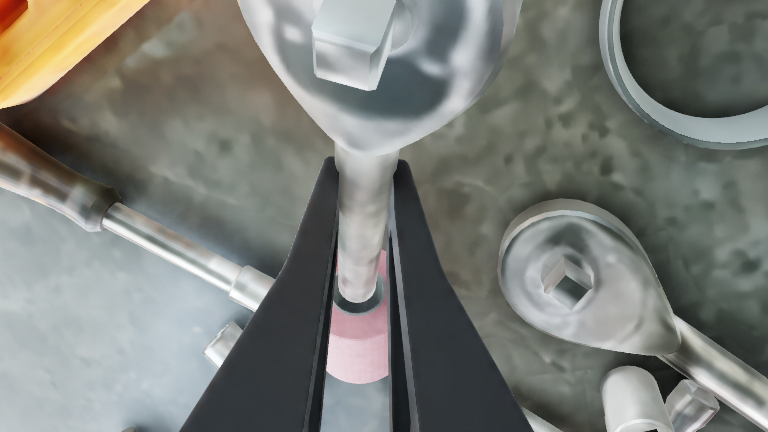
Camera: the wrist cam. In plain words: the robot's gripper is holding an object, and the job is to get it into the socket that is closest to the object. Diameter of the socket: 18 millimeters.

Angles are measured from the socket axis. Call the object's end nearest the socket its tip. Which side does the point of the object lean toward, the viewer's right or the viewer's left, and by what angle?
The viewer's left, 3°
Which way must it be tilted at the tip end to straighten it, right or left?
right
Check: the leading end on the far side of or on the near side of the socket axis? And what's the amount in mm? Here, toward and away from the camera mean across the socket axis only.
near side, 0.3 mm
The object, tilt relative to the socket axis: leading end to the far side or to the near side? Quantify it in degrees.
far side, 10°
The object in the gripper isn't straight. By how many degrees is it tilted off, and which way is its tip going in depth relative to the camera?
10°, tip away from the camera
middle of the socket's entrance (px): [357, 289]
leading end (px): [356, 286]
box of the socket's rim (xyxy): [331, 266, 383, 313]
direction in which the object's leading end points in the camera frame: [-0.07, 0.43, 0.90]
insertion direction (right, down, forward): [0.00, 0.58, 0.81]
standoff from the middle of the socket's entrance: 2.7 mm
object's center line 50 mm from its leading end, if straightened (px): [350, 196]
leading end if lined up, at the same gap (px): [356, 285]
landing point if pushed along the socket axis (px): [357, 290]
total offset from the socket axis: 0.3 mm
